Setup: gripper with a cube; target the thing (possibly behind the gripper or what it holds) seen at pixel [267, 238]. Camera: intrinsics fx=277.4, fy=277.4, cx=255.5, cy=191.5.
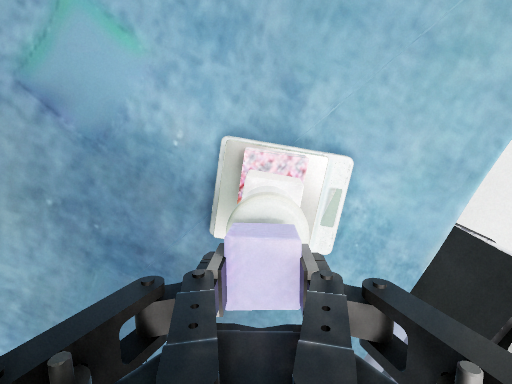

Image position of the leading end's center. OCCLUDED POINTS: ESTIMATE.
[263, 251]
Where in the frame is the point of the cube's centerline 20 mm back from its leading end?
[263, 263]
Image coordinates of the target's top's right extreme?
[306, 239]
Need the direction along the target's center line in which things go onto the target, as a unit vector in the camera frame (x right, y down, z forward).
[0.04, -0.23, 0.97]
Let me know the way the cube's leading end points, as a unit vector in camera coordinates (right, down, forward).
[0.04, -0.11, 0.99]
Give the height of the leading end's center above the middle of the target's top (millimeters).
12.1
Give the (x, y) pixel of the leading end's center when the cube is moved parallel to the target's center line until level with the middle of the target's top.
[264, 243]
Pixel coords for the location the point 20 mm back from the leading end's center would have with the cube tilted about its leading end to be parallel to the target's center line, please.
[263, 268]
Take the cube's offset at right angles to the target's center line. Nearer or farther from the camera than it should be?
farther
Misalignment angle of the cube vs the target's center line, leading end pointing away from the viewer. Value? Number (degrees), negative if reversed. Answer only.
7
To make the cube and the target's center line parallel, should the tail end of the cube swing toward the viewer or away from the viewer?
away
